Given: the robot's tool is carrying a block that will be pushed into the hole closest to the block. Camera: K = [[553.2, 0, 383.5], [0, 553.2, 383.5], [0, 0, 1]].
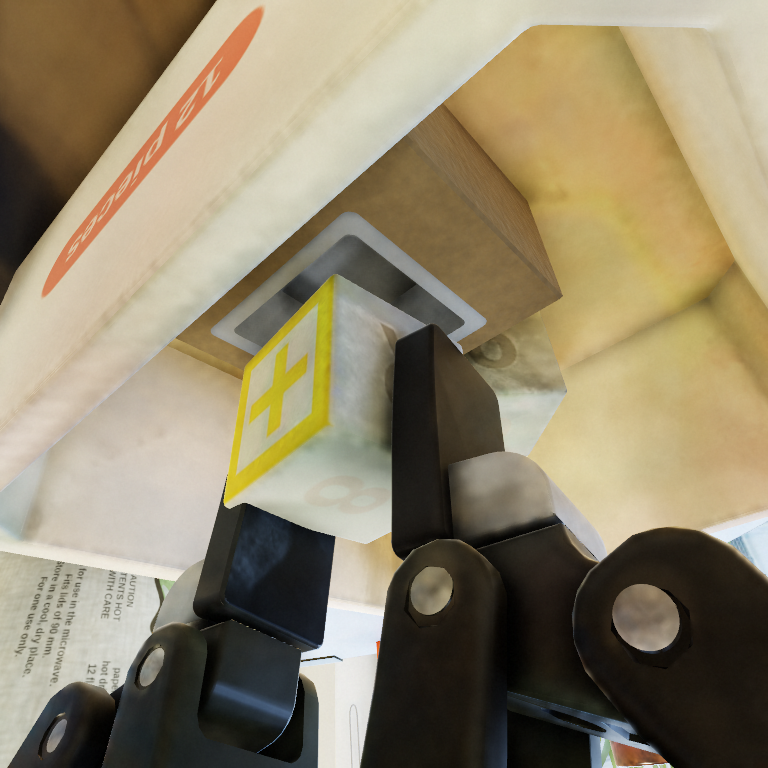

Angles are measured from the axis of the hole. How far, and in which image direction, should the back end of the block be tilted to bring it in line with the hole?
2° to the right
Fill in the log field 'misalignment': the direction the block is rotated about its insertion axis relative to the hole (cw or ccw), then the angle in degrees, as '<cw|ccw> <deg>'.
ccw 7
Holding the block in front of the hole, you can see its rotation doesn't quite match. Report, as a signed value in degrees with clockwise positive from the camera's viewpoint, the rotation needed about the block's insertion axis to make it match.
+7 degrees
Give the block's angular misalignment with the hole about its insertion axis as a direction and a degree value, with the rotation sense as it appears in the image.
anticlockwise 7 deg
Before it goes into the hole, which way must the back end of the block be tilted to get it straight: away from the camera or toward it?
The back end must be tilted 2° away from the camera.
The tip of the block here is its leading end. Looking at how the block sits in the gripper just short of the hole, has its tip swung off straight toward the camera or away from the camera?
Its tip has swung 2° away from the camera.
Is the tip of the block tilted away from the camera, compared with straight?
Yes
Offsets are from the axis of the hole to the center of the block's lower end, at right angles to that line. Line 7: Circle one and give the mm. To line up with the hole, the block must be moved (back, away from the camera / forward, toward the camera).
Forward, toward the camera, 5.0 mm
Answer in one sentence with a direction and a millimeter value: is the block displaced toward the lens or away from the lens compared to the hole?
It is displaced 5.0 mm away from the lens.
